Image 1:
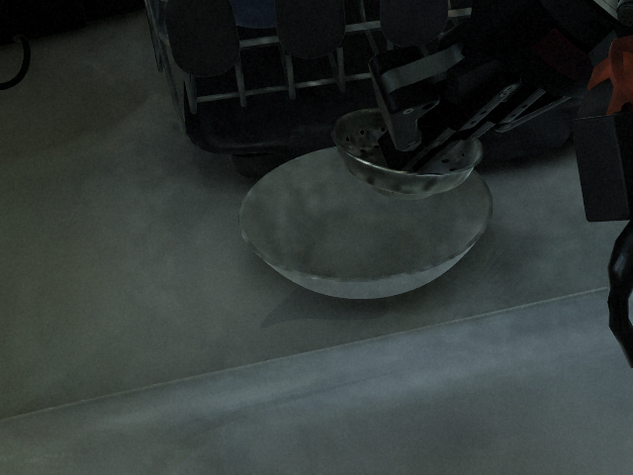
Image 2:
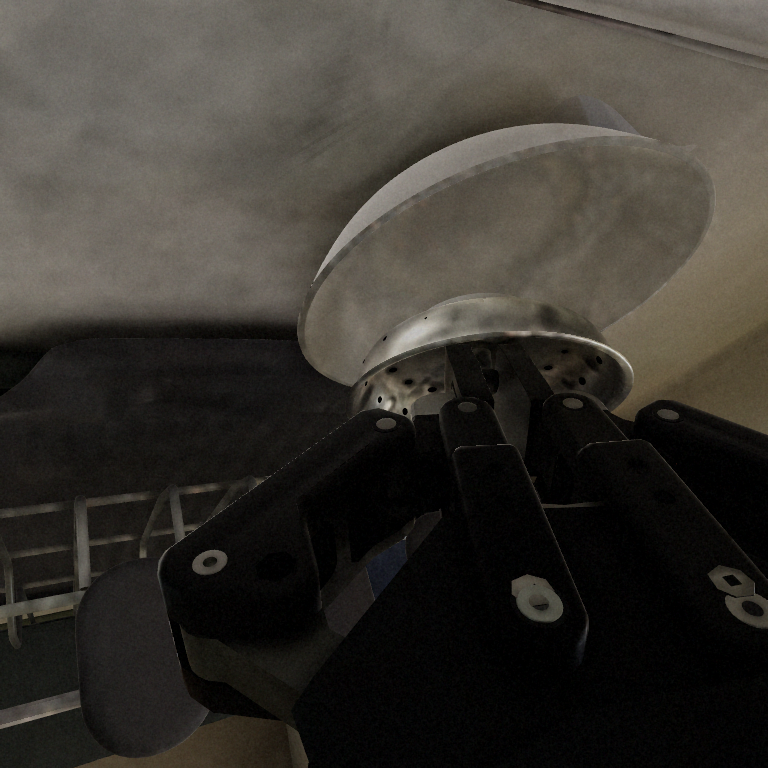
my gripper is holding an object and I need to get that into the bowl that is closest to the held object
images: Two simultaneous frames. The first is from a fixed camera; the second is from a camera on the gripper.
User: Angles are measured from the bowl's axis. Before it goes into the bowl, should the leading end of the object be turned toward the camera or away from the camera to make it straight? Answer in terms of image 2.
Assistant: toward
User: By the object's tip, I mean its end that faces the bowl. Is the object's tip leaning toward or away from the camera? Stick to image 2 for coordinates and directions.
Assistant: It's leaning away from the camera.
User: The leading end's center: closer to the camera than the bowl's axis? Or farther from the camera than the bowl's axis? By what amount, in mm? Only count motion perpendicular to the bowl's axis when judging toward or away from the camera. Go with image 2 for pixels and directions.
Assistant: Closer, 16.6 mm
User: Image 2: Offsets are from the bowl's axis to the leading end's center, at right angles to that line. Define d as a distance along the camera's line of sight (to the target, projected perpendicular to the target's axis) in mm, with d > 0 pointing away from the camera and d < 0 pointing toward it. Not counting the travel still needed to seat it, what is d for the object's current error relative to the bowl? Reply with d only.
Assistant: -16.6
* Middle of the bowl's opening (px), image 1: (365, 205)
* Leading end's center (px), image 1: (400, 182)
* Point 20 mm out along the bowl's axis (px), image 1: (362, 174)
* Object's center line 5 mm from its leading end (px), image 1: (401, 174)
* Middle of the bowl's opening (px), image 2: (499, 301)
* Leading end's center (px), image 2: (474, 329)
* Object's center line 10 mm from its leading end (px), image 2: (478, 358)
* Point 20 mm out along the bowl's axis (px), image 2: (519, 352)
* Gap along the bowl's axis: 14.0 mm
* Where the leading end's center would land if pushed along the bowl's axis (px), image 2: (460, 290)
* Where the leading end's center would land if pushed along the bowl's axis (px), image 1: (401, 204)
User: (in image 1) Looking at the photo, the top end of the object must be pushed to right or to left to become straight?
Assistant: left
